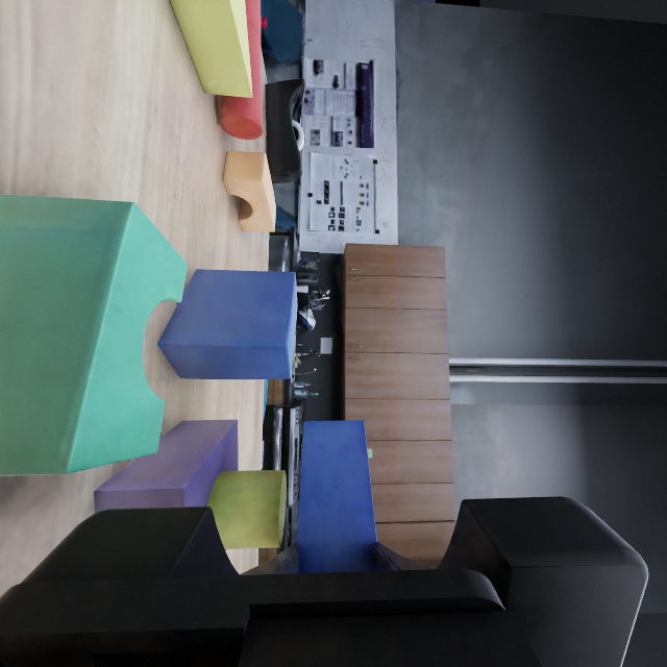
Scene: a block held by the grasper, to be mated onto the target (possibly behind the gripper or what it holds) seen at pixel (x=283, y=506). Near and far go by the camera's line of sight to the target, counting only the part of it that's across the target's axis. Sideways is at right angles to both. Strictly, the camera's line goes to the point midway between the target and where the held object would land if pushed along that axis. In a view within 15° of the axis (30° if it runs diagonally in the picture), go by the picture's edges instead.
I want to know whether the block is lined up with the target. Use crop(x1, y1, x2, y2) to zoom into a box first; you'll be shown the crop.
crop(230, 427, 470, 667)
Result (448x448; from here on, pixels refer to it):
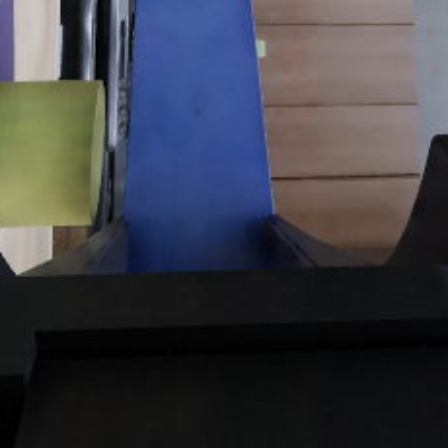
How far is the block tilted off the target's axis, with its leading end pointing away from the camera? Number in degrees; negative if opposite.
3
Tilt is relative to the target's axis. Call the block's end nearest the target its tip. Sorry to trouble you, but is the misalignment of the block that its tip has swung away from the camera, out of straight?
Yes
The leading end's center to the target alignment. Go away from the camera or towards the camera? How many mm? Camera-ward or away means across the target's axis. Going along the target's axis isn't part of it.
Hard to tell from this view: somewhere between 13 mm towards and 12 mm away. I'd look again from closer, or from another side.
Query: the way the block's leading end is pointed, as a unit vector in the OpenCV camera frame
[-1.00, 0.02, -0.01]
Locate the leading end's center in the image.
(139, 151)
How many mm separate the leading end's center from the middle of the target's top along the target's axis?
13 mm
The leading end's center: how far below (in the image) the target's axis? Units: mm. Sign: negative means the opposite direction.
1
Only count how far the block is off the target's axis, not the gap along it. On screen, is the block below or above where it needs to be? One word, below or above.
below
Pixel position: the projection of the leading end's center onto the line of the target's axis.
(139, 146)
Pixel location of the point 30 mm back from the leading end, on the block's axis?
(233, 149)
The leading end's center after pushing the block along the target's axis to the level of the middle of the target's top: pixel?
(99, 152)
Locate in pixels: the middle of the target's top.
(98, 147)
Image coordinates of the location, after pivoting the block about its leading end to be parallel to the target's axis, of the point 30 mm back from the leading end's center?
(232, 149)
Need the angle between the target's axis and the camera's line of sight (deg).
84°
